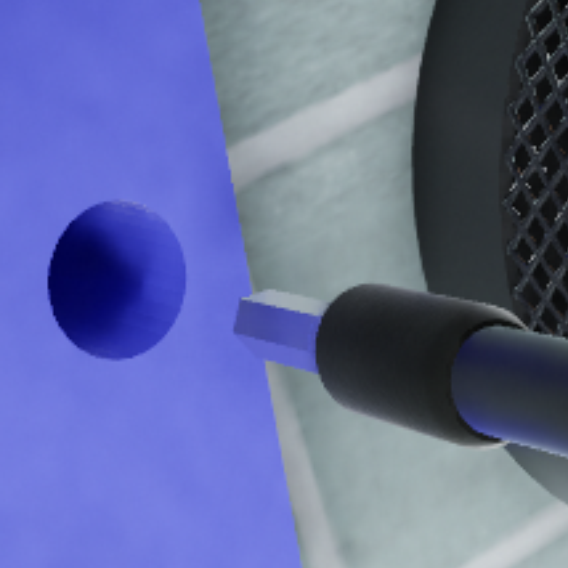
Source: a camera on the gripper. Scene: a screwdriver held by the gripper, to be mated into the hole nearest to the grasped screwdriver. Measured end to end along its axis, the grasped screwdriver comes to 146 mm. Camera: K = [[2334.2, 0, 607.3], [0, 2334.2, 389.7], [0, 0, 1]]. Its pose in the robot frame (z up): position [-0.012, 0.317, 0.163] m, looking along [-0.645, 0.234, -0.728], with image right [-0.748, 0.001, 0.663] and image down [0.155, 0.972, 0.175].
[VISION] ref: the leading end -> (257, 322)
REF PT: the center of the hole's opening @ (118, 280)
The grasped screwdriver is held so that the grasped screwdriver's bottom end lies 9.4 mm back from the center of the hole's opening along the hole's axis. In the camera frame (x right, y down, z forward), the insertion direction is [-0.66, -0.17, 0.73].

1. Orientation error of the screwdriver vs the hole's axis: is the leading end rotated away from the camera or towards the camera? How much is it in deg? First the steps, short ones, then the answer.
If it were straight, the screwdriver would be seen about 35° from end-on
It's seen about 25° from end-on
Its back end leans 35 - 25 = 10° towards the camera, so its leading end points away from the camera
So: Away, 10 degrees
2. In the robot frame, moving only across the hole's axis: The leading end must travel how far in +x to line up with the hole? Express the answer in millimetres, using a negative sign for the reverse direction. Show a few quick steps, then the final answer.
Move down in the image ≈ -0.2 mm, along [0.36, 0.93, 0.00]
Move away from the camera ≈ -5.1 mm, along [-0.93, 0.36, 0.00]
x: -0.2 × 0.36 + -5.1 × -0.93 = 4.7 mm
So: 4.7
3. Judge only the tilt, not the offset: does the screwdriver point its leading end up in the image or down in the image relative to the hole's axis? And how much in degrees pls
Down, 1 degree
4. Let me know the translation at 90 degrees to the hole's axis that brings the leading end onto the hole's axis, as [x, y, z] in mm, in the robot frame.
[4.7, -2.0, 0.0]
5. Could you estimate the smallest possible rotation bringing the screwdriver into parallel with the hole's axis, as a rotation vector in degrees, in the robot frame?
[-5, -9, 0]
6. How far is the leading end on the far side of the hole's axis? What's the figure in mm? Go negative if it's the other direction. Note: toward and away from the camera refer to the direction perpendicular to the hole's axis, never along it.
5.1
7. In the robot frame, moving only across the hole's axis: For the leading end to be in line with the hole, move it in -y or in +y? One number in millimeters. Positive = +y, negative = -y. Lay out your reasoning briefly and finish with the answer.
Move down in the image ≈ -0.2 mm, along [0.36, 0.93, 0.00]
Move away from the camera ≈ -5.1 mm, along [-0.93, 0.36, 0.00]
y: -0.2 × 0.93 + -5.1 × 0.36 = -2.0 mm
So: -2.0
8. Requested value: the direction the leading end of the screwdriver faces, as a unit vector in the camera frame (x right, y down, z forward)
[-0.54, -0.12, 0.83]
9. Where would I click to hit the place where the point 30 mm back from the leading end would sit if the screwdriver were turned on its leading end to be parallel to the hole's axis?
(555, 404)
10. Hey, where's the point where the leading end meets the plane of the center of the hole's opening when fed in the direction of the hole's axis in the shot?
(181, 301)
